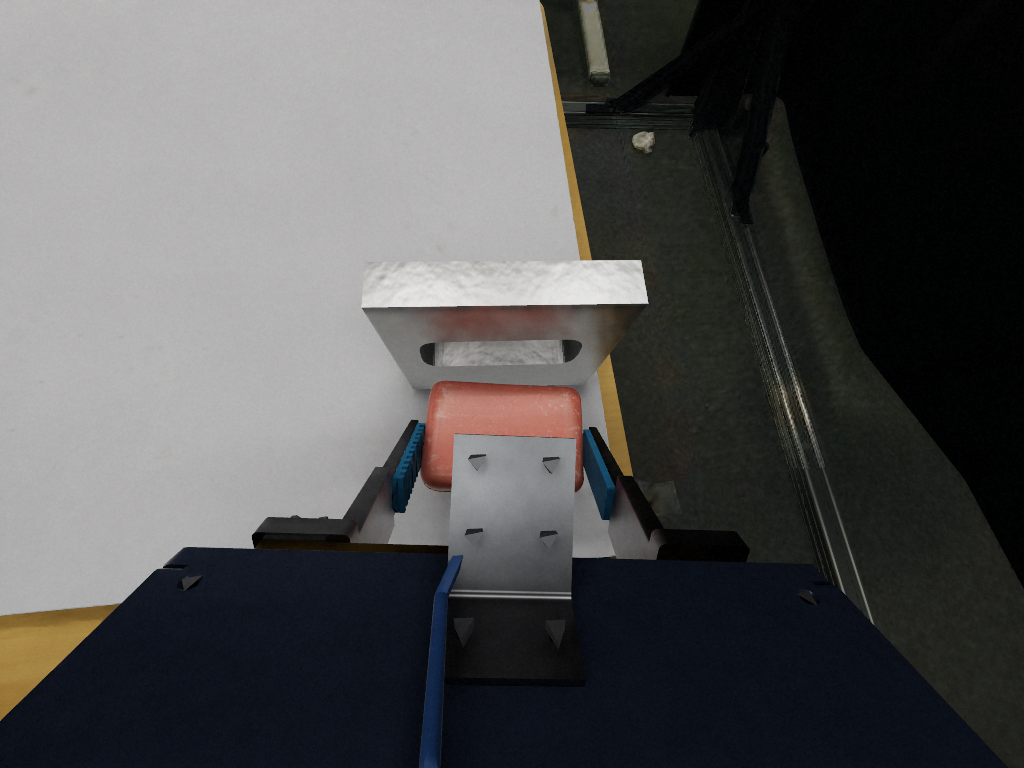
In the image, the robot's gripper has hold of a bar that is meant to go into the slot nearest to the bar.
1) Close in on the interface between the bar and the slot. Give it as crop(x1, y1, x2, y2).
crop(370, 270, 670, 570)
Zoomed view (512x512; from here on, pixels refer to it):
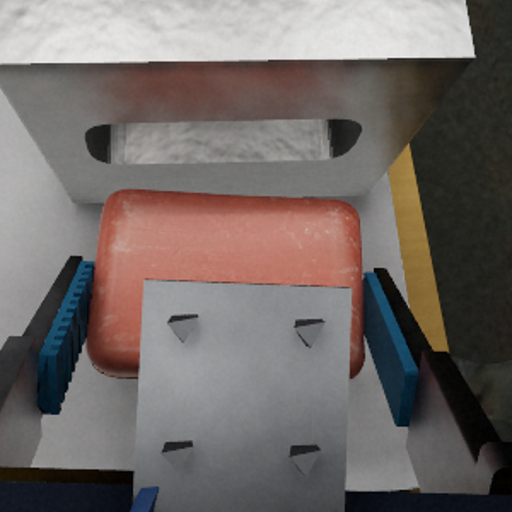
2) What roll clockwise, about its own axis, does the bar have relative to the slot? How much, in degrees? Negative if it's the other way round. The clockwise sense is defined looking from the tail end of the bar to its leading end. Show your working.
Across its leading end, its midline runs from (116, 196) to (344, 207)
Matched to the slot, that would run from (116, 196) to (344, 207)
So it's rolled about 0°
Answer: 0
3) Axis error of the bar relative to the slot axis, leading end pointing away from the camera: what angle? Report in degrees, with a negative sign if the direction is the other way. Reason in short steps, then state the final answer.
If it were straight, the bar would be seen about 73° from end-on
It's seen about 68° from end-on
Its tail end leans 73 - 68 = 5° nearer to the camera, so its leading end points further from the camera
Answer: 5
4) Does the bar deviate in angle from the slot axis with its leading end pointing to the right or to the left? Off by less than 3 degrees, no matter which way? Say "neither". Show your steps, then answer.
Leading end at (231, 202)
20 mm back along its center line: (228, 263)
If it were straight, that would be at (233, 264)
The difference has a component of 5.4 px to the left
At about 3.29 px/mm, that's 5.4 / 3.29 = 1.6 mm
Its tail end leans asin(1.6 / 20) = 5° that way, so its leading end points to the right
Answer: right
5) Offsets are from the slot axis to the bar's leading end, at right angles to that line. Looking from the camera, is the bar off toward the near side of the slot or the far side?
Far side
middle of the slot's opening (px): (223, 143)
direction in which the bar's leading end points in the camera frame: [0.03, -0.92, 0.38]
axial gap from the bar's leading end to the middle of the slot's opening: 14.9 mm
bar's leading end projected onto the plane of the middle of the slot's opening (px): (229, 157)
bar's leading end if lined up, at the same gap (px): (225, 190)
